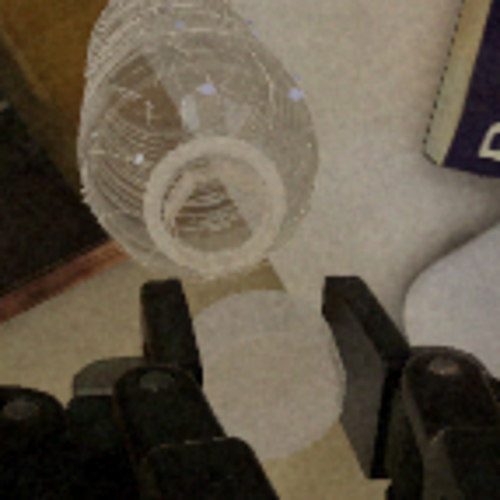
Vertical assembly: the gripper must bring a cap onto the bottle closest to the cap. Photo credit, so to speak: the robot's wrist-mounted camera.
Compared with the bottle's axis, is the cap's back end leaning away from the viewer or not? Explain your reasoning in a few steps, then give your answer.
Leading end at [255, 356]
10 mm back along its center line: [263, 390]
If it were straight, that would be at [263, 385]
The difference has a component of 4.8 px away from the viewer
At about 4.77 px/mm, that's 4.8 / 4.77 = 1.0 mm
Its back end leans asin(1.0 / 10) = 6° that way, so its leading end points toward the viewer
=> Yes
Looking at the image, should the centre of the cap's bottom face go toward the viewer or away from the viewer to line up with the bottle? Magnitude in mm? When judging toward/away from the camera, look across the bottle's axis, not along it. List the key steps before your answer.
Leading end at [255, 356], bottle at [221, 228]
Gap along the axis ≈ 34.1 mm
Pushed straight on, it lands at [233, 276]
Its miss has a component of 49.4 px away from the viewer
Scale that way ≈ 4.26 px/mm
Offset = 49.4 / 4.26 = 11.6 mm
=> Toward, 11.6 mm
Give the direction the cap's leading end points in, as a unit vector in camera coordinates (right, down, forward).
[-0.02, -0.50, 0.87]
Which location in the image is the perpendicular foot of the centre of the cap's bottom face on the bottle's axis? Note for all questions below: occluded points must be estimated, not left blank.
[242, 301]
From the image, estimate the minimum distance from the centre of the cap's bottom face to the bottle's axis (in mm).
11.6 mm
